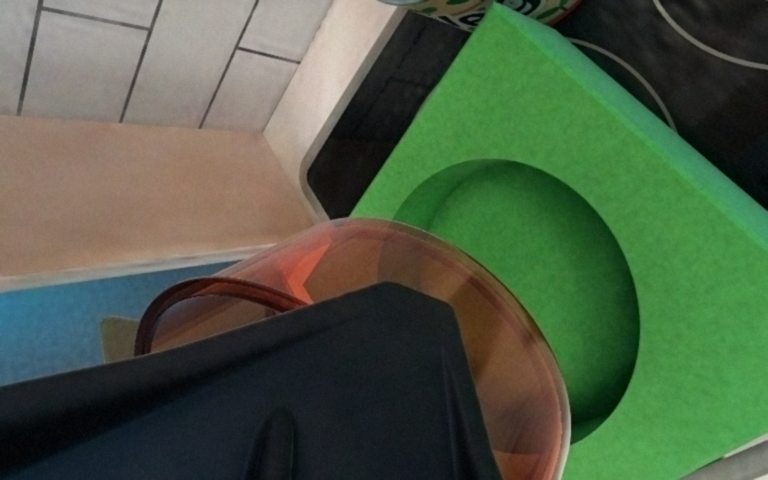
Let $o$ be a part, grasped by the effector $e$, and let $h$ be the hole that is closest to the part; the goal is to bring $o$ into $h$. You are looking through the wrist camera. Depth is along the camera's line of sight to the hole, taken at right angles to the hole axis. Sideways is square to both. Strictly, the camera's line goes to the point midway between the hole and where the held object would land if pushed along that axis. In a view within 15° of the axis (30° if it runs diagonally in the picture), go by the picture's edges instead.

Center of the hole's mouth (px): (483, 306)
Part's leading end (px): (399, 371)
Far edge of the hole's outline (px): (387, 345)
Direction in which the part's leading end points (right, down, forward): [0.53, -0.38, 0.76]
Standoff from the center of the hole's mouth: 36.1 mm
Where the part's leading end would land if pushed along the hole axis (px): (482, 337)
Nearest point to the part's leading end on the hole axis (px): (400, 335)

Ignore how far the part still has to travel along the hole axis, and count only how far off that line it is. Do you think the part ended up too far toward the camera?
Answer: No

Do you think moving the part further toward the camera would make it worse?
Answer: No
